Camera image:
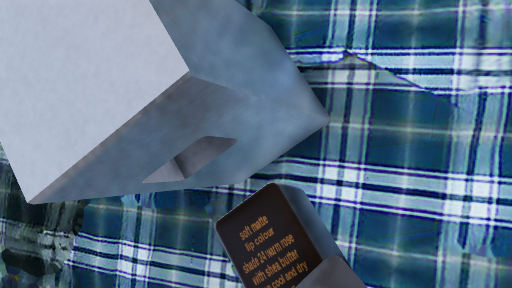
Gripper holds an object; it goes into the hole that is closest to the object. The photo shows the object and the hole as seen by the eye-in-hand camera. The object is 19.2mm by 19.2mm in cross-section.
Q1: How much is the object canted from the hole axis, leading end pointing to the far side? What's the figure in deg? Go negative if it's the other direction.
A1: 9

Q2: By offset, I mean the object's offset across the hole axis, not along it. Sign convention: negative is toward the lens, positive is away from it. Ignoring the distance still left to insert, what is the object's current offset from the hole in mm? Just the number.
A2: 4.4

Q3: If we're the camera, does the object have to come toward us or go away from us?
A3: toward us

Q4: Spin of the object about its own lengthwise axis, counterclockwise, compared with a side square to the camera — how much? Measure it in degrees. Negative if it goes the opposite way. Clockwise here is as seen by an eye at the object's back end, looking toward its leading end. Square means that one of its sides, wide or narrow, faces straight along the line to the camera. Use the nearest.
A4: 21

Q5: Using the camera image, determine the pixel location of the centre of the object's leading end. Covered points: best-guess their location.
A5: (257, 203)

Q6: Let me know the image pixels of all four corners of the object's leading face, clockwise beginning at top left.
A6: (209, 223), (270, 177), (301, 184), (246, 224)

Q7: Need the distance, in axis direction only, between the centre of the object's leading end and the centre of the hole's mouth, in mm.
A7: 16.4 mm

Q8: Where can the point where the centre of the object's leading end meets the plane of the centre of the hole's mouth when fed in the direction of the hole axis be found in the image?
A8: (225, 147)
